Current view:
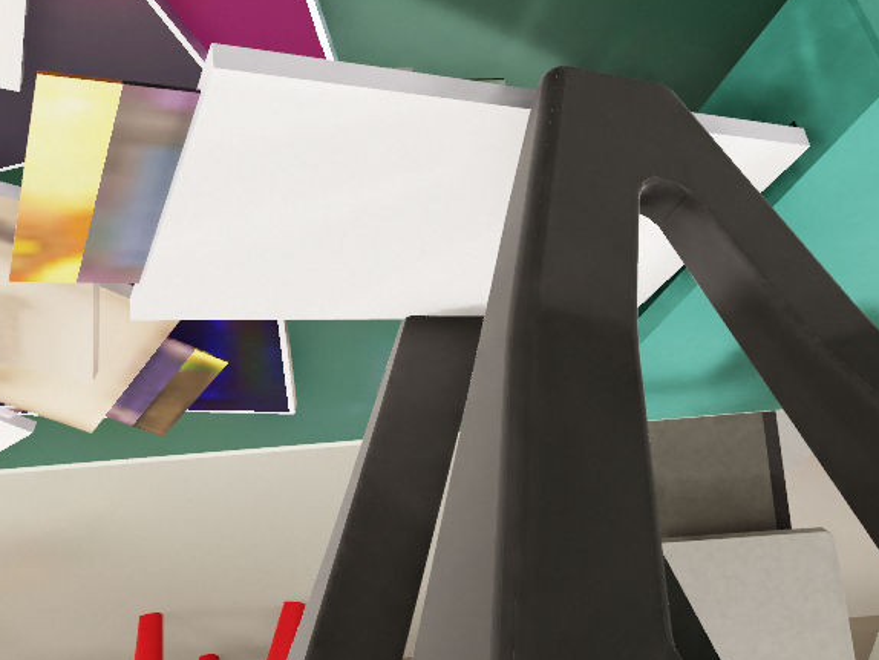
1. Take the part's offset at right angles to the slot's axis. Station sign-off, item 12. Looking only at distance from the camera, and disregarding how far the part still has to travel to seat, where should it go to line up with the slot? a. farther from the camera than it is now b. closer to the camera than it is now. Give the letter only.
a

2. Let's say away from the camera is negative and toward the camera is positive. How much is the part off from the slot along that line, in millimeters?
+3.0 mm

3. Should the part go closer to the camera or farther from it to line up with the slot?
Farther

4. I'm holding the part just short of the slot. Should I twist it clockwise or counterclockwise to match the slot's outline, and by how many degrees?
Counterclockwise, 4 degrees.

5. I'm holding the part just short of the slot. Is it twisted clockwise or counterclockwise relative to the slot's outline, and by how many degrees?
Clockwise, 4 degrees.
